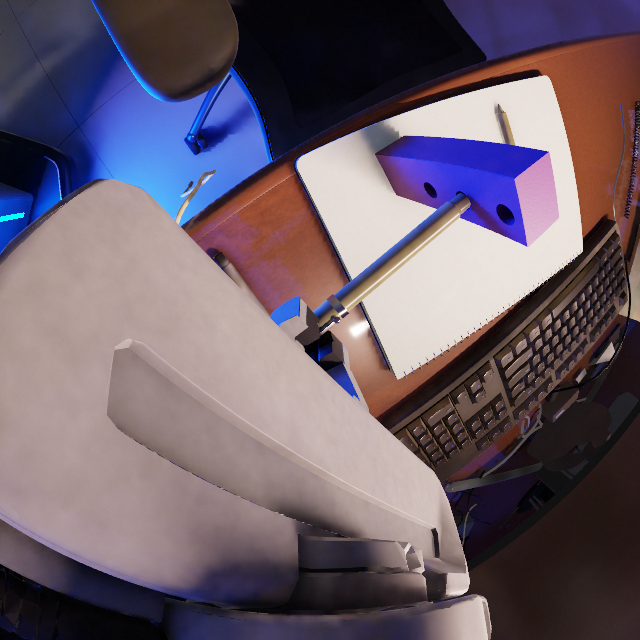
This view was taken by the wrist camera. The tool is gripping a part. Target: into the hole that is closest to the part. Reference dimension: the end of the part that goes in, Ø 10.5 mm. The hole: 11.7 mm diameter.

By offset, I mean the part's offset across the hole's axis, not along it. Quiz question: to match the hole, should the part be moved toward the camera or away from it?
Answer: Away from it

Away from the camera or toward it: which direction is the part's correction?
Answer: Away from the camera.

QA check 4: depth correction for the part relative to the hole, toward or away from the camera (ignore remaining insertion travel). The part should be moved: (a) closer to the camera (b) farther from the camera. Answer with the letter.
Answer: b

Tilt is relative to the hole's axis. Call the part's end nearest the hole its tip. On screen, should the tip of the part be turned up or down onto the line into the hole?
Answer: down

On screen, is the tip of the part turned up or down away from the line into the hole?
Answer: up

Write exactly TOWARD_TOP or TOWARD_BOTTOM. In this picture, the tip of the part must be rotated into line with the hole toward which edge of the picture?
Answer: TOWARD_BOTTOM
